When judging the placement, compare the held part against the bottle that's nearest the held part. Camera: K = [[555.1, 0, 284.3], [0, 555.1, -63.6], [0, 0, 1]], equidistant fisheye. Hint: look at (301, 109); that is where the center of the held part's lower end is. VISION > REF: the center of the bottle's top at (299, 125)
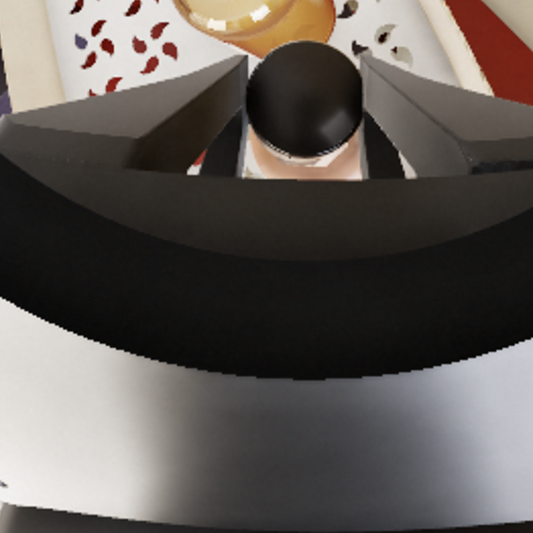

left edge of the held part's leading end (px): (248, 109)
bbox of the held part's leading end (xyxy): [248, 58, 354, 161]
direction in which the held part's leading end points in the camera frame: [0.03, 0.41, 0.91]
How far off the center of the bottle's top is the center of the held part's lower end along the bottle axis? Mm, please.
Hard to tell from nearly end-on: about 1 to 17 mm. A side view would settle it.
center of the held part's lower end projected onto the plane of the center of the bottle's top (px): (304, 111)
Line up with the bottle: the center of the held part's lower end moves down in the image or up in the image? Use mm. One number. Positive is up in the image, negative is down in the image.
-3.8
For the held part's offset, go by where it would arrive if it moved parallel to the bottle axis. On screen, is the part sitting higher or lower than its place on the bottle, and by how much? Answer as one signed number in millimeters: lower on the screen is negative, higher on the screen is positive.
+3.8 mm
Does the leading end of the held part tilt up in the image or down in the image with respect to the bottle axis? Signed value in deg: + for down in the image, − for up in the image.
0
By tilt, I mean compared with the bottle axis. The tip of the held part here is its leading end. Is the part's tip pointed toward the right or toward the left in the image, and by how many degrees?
Toward the left, 13°
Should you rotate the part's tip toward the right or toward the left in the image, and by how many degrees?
Toward the right, 13°
